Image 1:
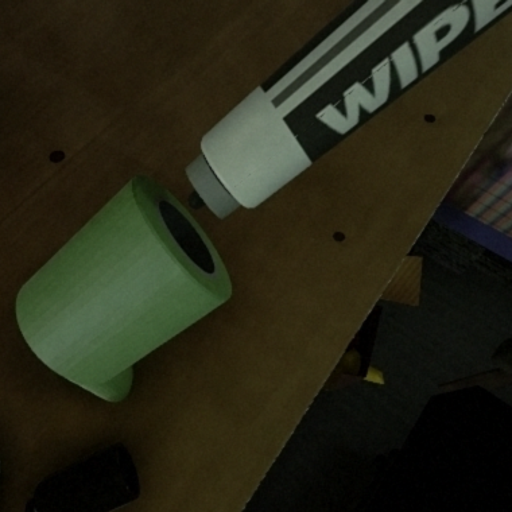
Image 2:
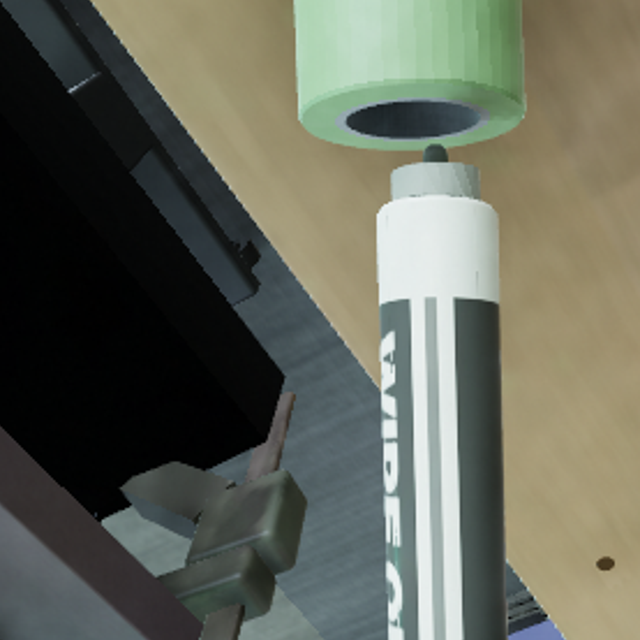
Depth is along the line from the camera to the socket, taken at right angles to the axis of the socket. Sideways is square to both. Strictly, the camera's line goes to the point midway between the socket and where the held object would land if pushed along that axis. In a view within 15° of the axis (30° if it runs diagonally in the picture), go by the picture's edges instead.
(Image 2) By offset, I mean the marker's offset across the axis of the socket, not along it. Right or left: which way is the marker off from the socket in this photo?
It's off to the right.
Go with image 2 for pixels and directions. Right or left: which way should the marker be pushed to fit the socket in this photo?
It should be pushed to the left.
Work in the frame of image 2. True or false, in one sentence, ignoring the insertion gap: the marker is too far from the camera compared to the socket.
False, it is not too far from the camera.
